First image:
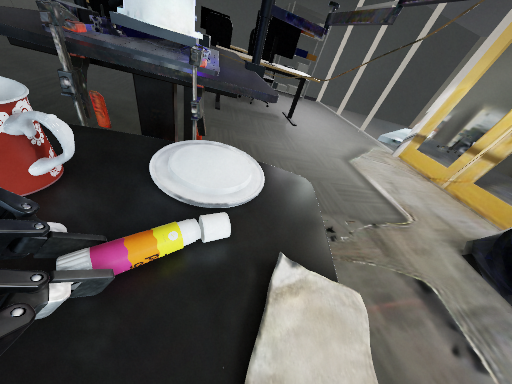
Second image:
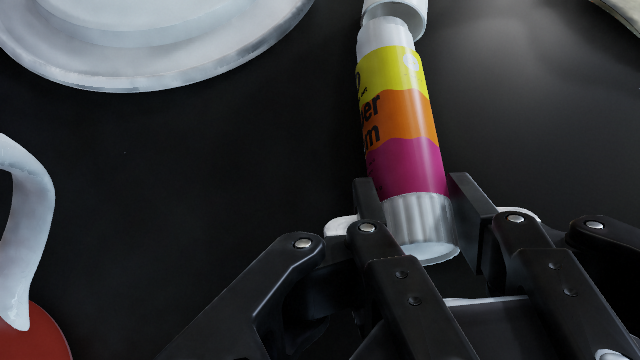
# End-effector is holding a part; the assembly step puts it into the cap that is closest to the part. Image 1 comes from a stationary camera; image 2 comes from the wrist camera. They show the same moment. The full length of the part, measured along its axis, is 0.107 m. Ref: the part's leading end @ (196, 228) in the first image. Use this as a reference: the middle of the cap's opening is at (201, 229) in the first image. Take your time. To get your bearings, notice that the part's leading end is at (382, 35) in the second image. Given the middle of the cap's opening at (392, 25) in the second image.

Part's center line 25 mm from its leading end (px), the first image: (174, 236)
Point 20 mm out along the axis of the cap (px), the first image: (182, 232)
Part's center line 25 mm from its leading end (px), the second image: (389, 77)
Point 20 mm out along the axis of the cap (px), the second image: (387, 58)
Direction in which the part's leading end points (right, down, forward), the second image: [-0.06, -0.89, 0.46]
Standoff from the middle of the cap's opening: 4 mm
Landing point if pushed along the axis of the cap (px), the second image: (383, 28)
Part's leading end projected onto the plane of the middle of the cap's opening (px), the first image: (200, 227)
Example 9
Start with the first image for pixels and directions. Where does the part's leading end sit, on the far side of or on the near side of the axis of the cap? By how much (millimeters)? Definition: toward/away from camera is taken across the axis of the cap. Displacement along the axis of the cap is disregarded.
4 mm to the far side
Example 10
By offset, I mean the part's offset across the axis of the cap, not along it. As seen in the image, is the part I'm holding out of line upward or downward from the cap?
upward
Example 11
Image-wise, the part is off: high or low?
High
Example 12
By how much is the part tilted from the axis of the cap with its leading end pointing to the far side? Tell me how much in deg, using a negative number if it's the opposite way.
10
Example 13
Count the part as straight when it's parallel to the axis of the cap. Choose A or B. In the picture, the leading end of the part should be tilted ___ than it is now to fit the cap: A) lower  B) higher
A
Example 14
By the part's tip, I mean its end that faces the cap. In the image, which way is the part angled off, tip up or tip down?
Tip up
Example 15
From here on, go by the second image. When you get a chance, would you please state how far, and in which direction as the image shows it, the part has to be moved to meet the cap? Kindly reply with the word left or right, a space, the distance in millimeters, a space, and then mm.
right 4 mm
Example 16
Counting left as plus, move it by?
-4 mm
